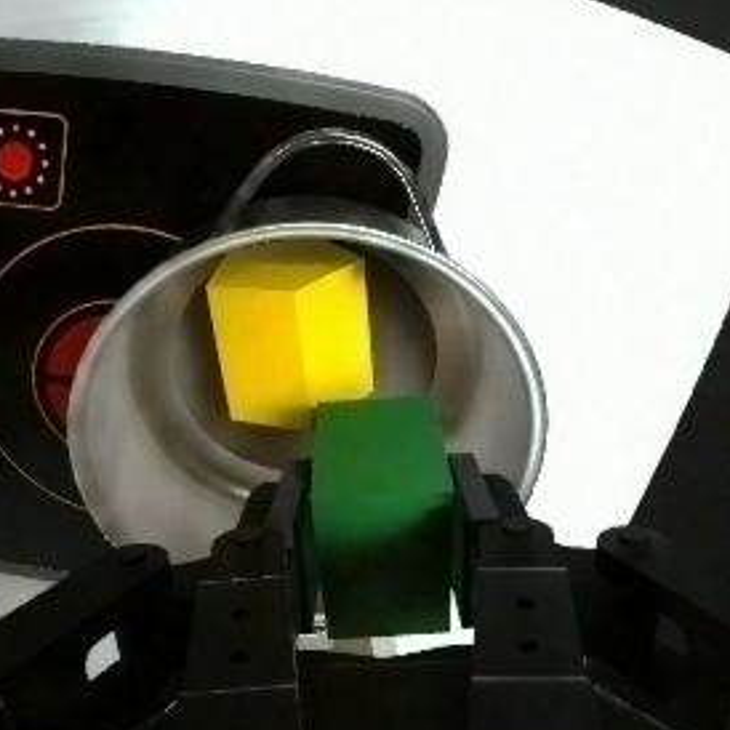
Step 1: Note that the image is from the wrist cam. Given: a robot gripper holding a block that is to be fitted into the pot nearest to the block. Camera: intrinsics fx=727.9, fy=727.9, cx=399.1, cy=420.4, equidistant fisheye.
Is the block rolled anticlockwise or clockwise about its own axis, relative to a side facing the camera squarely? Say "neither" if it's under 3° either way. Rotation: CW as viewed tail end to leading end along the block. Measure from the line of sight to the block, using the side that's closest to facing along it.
neither
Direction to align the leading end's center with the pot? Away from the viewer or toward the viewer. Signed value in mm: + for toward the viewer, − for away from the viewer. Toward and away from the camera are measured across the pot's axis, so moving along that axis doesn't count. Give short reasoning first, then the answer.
Leading end at (379, 468), pot at (309, 461)
Gap along the axis ≈ 7.2 mm
Pushed straight in, it lands at (376, 450)
Its miss has a component of 3.9 px toward the viewer
Scale that way ≈ 3.3 px/mm
Offset = 3.9 / 3.3 = 1.2 mm
Answer: -1.2
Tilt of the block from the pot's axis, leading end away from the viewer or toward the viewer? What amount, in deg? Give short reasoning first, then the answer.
Leading end at (379, 468)
30 mm back along its center line: (384, 549)
If it were straight, that would be at (394, 553)
The difference has a component of 4.8 px toward the viewer
At about 3.53 px/mm, that's 4.8 / 3.53 = 1.4 mm
Its tail end leans asin(1.4 / 30) = 3° that way, so its leading end points away from the viewer
Answer: away, 3°
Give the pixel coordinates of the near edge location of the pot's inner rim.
(280, 236)
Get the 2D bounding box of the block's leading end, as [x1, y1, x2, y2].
[317, 395, 434, 532]
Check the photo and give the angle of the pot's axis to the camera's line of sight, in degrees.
36°
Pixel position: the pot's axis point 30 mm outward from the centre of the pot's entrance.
(313, 543)
